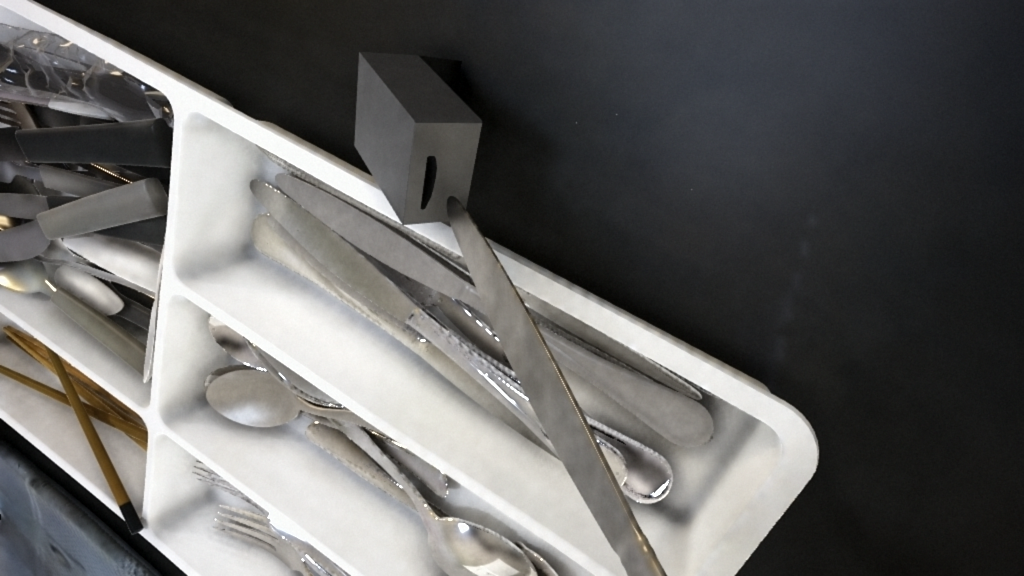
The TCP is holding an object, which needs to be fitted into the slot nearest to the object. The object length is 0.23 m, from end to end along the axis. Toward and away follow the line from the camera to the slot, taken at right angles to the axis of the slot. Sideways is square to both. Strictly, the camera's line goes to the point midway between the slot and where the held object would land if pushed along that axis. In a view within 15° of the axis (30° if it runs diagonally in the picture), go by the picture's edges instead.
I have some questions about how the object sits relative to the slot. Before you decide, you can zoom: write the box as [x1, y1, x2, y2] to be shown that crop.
[370, 140, 590, 360]
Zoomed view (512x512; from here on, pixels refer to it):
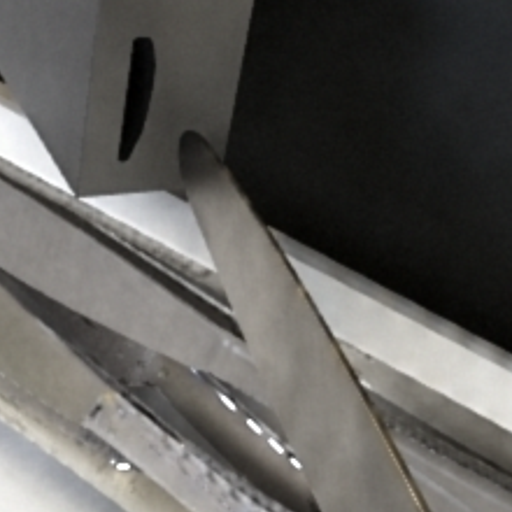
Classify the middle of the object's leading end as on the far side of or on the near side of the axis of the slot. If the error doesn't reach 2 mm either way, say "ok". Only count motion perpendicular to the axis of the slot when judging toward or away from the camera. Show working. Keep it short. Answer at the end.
Leading end at [181, 141], slot at [138, 101]
Gap along the axis ≈ 2.4 mm
Pushed straight in, it lands at [175, 132]
Its miss has a component of 47.4 px to the far side
Scale that way ≈ 6.07 px/mm
Offset = 47.4 / 6.07 = 7.8 mm
=> Far side
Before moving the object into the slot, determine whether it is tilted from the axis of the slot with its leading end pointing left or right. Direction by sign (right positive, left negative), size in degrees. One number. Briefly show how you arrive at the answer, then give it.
Leading end at [181, 141]
50 mm back along its center line: [319, 392]
If it were straight, that would be at [355, 377]
The difference has a component of 37.9 px left
At about 9.1 px/mm, that's 37.9 / 9.1 = 4.2 mm
Its back end leans asin(4.2 / 50) = 5° that way, so its leading end points right
=> 5
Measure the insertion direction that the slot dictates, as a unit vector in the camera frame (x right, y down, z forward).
[-0.45, -0.62, 0.65]
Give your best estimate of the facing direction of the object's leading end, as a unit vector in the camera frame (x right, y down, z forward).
[-0.37, -0.65, 0.66]
